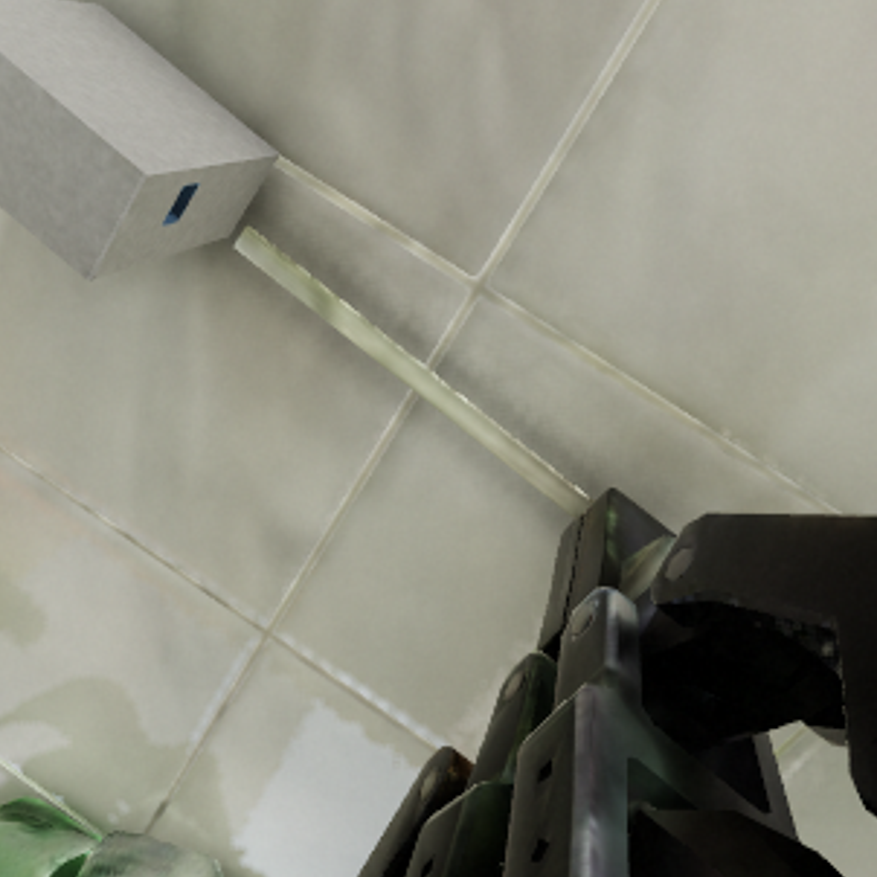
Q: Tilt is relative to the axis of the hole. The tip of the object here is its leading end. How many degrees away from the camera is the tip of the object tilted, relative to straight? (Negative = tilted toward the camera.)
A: -2°
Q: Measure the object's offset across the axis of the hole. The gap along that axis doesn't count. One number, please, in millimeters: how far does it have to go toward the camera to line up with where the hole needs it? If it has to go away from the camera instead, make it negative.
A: +9 mm
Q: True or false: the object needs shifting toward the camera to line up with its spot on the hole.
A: True
